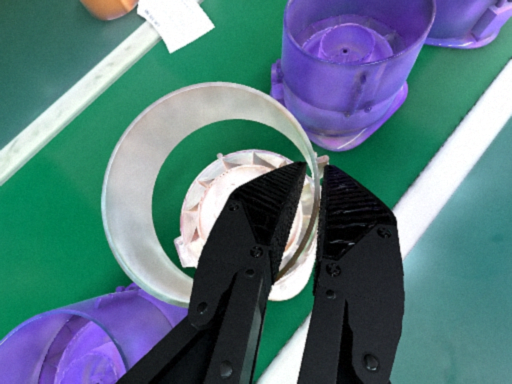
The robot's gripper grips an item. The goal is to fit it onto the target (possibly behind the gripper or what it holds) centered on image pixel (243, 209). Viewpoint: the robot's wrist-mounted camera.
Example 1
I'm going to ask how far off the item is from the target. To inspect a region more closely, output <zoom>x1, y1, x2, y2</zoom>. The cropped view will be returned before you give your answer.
<zoom>90, 80, 350, 340</zoom>
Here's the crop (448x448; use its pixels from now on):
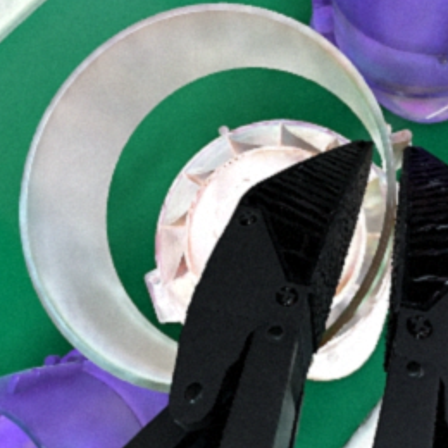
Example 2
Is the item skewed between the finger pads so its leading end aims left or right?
Left
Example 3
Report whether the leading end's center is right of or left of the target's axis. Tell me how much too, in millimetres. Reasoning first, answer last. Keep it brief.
Leading end at (239, 204), target at (264, 222)
Gap along the axis ≈ 21.8 mm
Pushed straight on, it lands at (251, 217)
Its miss has a component of 12.7 px left
Scale that way ≈ 2.09 px/mm
Offset = 12.7 / 2.09 = 6.1 mm
Answer: Left, 6.1 mm
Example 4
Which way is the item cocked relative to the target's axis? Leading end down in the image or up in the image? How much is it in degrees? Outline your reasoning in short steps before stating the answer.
Leading end at (239, 204)
30 mm back along its center line: (214, 193)
If it were straight, that would be at (216, 181)
The difference has a component of 11.3 px down in the image
At about 2.76 px/mm, that's 11.3 / 2.76 = 4.1 mm
Its upper end leans asin(4.1 / 30) = 8° that way, so its leading end points up in the image
Answer: Up, 8°
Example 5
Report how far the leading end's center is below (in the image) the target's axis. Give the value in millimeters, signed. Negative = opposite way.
-2.9
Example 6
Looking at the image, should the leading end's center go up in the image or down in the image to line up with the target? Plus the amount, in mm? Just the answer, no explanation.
Down, 2.9 mm
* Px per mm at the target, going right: 2.1
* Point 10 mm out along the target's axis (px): (259, 217)
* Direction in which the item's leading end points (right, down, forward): [0.18, 0.16, 0.97]
